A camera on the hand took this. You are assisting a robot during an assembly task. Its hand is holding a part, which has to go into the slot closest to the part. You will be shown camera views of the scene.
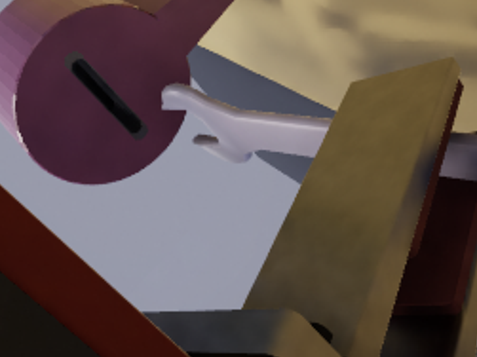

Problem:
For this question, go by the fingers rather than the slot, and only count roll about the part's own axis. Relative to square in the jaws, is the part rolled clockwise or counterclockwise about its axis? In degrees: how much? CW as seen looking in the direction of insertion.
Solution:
0 degrees
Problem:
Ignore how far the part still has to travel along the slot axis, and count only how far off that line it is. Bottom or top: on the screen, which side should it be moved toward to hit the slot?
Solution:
top
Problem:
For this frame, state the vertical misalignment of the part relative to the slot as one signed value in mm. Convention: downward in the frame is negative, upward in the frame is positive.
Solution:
-6.0 mm
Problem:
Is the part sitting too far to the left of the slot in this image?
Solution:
No
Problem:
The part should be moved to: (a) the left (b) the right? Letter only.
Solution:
a
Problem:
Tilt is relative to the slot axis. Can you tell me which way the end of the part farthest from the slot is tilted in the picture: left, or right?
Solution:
Right
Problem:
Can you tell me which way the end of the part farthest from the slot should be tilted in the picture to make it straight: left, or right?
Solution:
Left
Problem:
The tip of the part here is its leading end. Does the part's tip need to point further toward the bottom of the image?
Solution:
No
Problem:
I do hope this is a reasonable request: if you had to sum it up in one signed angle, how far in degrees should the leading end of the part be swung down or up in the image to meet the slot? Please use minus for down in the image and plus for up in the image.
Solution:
+13°
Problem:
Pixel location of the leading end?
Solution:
(179,121)
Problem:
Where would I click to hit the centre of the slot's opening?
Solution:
(108,97)
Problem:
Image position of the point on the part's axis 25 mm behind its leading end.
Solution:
(223,126)
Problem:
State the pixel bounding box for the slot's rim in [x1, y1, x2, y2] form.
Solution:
[72, 58, 140, 133]
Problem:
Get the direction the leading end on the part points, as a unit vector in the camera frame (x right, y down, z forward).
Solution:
[-0.57, -0.02, 0.82]
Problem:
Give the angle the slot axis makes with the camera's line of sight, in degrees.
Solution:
28
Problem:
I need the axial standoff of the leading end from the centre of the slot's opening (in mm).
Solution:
15.4
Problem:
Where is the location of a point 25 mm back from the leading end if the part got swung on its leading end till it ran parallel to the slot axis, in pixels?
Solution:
(219,148)
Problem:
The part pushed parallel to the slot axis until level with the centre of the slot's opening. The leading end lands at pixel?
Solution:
(157,106)
